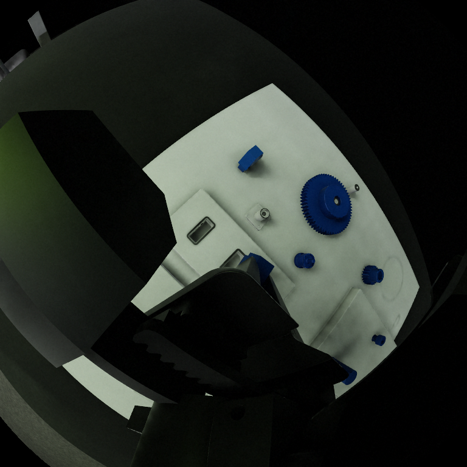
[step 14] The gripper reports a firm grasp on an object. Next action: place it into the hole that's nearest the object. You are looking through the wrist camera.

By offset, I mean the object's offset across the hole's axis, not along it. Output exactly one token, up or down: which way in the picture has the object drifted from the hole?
down

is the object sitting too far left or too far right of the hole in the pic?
too far right

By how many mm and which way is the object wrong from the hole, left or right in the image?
2.5 mm right

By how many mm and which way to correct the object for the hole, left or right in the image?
2.5 mm left
